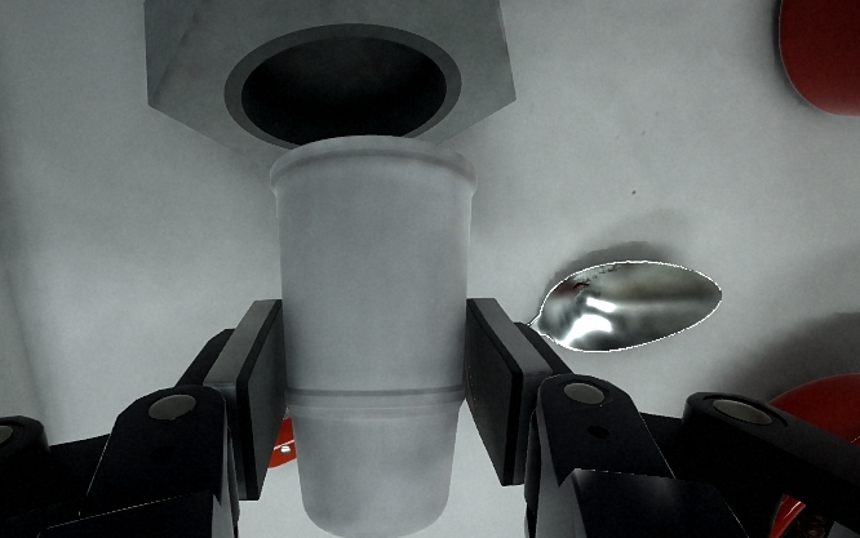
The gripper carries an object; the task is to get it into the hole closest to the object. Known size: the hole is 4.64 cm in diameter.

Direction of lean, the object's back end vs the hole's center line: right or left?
Left

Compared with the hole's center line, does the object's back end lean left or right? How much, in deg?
Left, 6 degrees

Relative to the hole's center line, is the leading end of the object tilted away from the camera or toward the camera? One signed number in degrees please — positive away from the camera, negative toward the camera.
0

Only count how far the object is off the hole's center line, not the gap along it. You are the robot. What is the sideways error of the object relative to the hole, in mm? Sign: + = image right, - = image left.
+4.3 mm

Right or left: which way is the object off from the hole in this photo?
It's off to the right.

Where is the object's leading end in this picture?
[374, 181]

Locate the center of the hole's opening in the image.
[346, 104]

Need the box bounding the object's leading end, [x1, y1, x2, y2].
[270, 133, 477, 211]

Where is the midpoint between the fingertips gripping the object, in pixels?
[375, 333]

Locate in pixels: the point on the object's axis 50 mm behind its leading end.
[375, 408]

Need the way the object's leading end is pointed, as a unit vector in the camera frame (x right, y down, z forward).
[-0.01, -0.99, 0.16]

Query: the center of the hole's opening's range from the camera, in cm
11.6 cm

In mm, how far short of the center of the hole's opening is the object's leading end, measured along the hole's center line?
19.1 mm

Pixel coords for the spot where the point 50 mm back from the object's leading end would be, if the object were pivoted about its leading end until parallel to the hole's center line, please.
[401, 406]

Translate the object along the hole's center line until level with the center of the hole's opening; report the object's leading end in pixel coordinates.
[365, 103]
